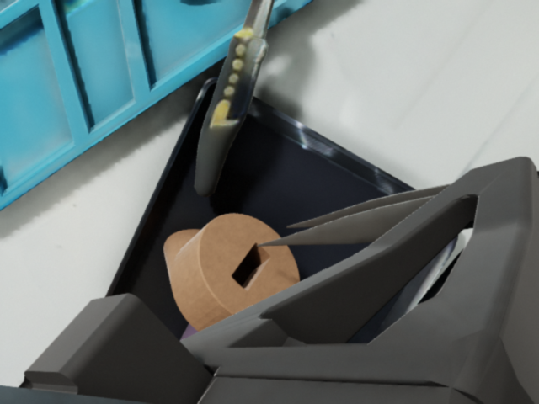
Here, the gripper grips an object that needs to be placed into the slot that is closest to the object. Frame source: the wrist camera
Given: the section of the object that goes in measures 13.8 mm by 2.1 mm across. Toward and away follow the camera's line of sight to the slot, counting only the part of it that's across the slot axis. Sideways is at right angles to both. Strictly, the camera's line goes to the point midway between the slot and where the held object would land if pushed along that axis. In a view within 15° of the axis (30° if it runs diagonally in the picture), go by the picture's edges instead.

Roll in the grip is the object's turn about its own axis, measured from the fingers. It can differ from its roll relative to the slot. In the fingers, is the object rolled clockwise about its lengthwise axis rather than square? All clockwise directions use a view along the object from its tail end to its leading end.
yes
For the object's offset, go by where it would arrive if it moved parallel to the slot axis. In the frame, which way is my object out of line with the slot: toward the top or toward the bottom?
top
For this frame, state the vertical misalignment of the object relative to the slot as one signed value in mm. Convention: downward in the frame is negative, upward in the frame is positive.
+3.5 mm
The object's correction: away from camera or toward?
Toward the camera.
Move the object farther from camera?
No
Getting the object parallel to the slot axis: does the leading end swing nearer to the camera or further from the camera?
nearer
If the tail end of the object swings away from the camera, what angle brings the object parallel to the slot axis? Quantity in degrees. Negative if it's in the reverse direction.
15
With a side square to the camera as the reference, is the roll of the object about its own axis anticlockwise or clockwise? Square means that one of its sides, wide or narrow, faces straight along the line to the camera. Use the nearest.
anticlockwise
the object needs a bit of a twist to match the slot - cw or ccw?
ccw
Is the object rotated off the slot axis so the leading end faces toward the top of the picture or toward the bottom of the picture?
up
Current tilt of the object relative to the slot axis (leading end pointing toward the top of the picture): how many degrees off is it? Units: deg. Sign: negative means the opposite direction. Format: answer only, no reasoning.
17
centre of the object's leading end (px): (272, 236)
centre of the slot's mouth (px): (251, 266)
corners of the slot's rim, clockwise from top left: (256, 241), (271, 256), (247, 291), (230, 276)
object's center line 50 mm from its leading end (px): (382, 218)
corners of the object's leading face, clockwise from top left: (256, 244), (286, 226), (287, 228), (257, 247)
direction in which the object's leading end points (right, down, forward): [-0.57, 0.14, 0.81]
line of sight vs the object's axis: 35 degrees
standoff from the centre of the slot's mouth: 0.0116 m
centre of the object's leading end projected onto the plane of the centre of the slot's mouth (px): (252, 252)
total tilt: 22 degrees
